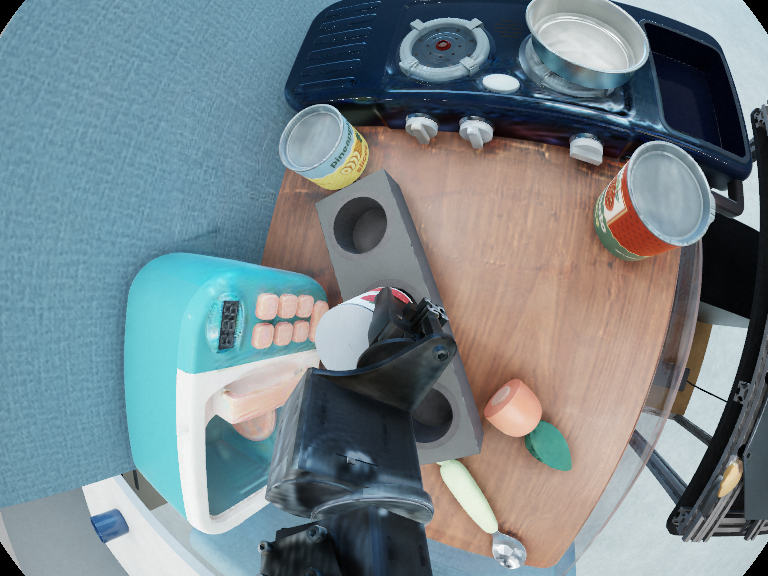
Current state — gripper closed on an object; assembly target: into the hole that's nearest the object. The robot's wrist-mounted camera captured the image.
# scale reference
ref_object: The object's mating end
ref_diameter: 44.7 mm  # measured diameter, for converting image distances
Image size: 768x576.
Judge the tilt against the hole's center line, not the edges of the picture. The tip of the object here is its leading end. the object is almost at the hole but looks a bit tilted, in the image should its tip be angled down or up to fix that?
its tip should be angled down.

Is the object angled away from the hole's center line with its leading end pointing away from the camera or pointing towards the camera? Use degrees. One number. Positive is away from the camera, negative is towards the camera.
0

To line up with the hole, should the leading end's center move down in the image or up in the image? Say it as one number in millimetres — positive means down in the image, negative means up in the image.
0.2

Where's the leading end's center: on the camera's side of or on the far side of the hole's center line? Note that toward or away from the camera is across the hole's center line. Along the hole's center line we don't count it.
camera's side

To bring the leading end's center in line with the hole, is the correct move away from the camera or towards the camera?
away

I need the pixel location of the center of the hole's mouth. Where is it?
[389, 318]

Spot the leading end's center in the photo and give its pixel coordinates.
[386, 318]

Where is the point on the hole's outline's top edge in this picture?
[385, 286]

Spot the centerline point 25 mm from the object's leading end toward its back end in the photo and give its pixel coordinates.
[374, 328]

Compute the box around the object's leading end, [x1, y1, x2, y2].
[357, 286, 418, 348]

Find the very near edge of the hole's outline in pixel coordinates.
[420, 313]

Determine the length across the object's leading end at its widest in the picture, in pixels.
64

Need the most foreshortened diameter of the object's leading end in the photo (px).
58

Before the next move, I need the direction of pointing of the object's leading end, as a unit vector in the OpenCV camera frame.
[0.32, -0.16, 0.94]

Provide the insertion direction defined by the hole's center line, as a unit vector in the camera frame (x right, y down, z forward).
[0.35, 0.04, 0.93]

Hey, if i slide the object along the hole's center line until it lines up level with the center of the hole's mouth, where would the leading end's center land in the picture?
[392, 317]
